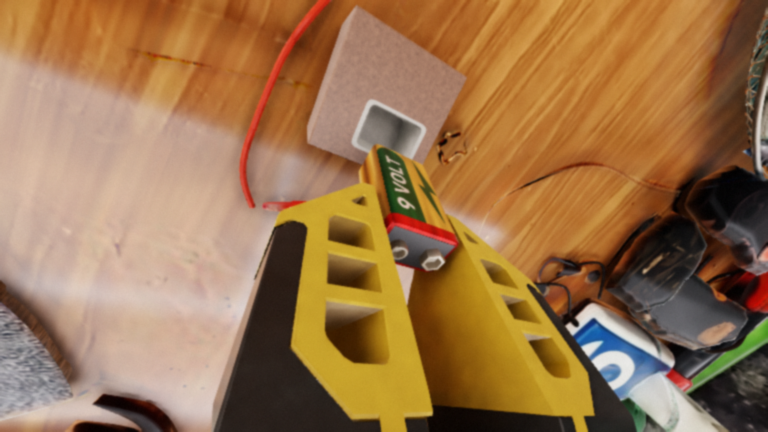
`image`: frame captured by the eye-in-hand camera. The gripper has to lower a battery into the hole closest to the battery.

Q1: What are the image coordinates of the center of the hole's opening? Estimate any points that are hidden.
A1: (389,136)
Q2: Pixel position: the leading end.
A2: (391,169)
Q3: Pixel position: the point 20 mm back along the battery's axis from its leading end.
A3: (399,198)
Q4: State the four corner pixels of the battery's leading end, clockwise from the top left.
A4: (374,141), (425,165), (405,193), (356,173)
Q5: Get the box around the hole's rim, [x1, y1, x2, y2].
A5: [355, 102, 423, 165]
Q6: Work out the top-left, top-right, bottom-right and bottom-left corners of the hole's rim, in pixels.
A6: (372,102), (423,128), (405,165), (355,143)
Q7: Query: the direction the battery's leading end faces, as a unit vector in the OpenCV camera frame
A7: [-0.13, -0.65, 0.75]
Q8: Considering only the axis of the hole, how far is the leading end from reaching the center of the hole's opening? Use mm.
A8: 24 mm
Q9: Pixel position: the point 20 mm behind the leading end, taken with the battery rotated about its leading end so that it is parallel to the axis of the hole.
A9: (406,186)
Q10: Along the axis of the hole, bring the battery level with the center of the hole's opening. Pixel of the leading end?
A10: (377,154)
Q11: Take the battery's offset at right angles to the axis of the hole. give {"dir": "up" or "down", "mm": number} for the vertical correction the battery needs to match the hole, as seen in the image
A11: {"dir": "up", "mm": 9}
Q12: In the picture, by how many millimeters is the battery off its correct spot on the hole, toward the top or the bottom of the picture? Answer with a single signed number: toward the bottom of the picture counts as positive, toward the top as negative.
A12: +9 mm
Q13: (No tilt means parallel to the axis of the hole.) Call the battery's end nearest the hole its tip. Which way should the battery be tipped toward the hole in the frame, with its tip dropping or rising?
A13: dropping
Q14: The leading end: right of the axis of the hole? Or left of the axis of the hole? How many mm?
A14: 6 mm left
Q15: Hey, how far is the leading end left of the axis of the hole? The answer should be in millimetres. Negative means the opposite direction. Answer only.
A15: 6
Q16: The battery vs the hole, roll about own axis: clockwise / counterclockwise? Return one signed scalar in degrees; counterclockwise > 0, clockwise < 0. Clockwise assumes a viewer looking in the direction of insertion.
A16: -1.3
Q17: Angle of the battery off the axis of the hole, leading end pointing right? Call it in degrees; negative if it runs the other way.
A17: 6.9
